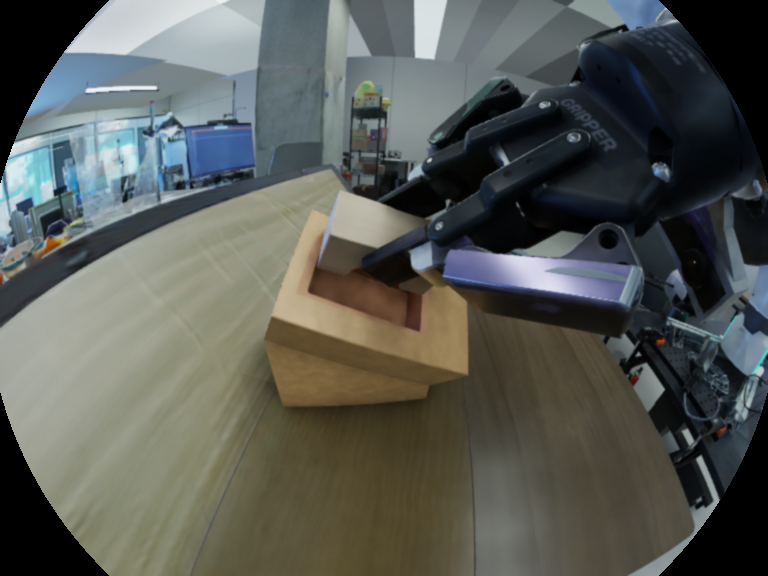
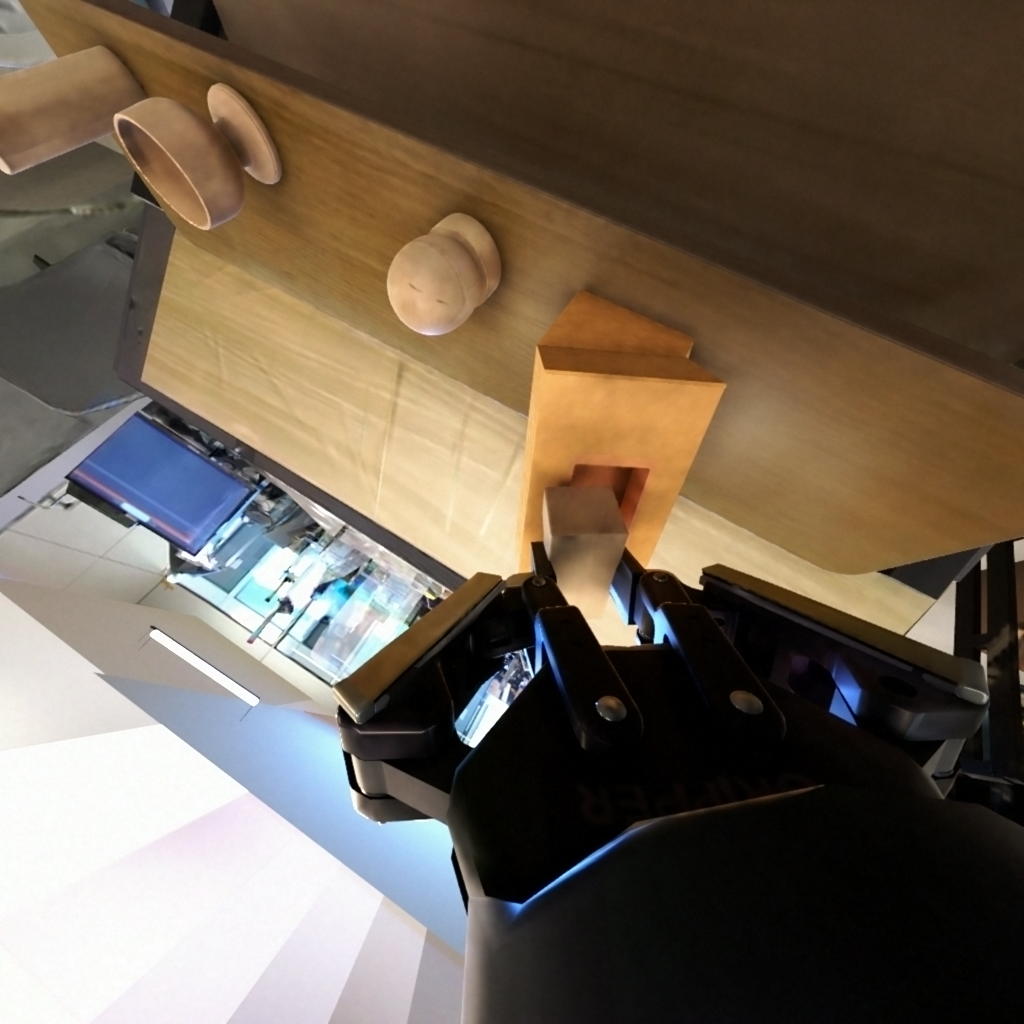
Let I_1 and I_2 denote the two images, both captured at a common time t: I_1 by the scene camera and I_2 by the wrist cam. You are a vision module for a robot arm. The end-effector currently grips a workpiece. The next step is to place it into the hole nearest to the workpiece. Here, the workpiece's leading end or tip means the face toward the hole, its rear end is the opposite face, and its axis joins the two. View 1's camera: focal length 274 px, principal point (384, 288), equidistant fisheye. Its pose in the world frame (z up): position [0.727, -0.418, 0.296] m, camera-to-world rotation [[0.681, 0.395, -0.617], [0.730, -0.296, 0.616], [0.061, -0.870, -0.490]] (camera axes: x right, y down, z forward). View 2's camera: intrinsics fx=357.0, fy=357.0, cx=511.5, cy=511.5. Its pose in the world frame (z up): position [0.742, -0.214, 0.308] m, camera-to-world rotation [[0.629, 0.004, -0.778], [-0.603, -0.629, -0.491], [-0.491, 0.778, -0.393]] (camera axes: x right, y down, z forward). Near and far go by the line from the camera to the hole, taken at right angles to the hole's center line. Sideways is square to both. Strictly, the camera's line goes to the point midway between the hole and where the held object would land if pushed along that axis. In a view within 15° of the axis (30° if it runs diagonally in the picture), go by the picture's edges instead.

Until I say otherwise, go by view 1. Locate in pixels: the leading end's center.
(374, 260)
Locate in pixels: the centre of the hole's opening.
(372, 286)
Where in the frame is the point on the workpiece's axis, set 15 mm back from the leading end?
(385, 245)
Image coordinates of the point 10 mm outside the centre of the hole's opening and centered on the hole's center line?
(380, 278)
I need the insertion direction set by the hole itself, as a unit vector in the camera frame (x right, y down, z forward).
[-0.48, 0.43, 0.77]
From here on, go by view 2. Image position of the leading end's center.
(570, 534)
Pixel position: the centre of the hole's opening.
(596, 523)
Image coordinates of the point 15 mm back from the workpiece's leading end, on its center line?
(575, 558)
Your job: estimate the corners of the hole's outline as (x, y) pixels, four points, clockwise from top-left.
(574, 463), (650, 468), (613, 571), (552, 568)
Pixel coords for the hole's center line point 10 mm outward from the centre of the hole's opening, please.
(600, 537)
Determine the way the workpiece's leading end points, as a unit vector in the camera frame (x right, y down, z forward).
[-0.03, -0.68, 0.73]
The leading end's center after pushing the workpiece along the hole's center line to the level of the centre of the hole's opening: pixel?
(568, 527)
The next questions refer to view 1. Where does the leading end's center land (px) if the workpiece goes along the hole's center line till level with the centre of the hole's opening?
(370, 265)
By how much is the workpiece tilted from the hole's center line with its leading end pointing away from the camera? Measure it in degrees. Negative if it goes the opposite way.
3.8
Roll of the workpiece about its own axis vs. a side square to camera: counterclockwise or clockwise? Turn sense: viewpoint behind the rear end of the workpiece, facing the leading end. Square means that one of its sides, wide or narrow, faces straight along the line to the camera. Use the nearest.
Counterclockwise
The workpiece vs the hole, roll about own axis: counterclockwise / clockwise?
Counterclockwise
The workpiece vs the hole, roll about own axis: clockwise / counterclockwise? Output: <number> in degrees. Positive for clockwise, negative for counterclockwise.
-4.9
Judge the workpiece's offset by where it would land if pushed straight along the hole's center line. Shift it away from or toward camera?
Toward
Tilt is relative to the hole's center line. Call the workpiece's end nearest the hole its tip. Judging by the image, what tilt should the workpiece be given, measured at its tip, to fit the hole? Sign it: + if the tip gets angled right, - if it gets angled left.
-4.2°
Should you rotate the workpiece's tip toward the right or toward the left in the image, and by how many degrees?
Toward the left, 4.2°
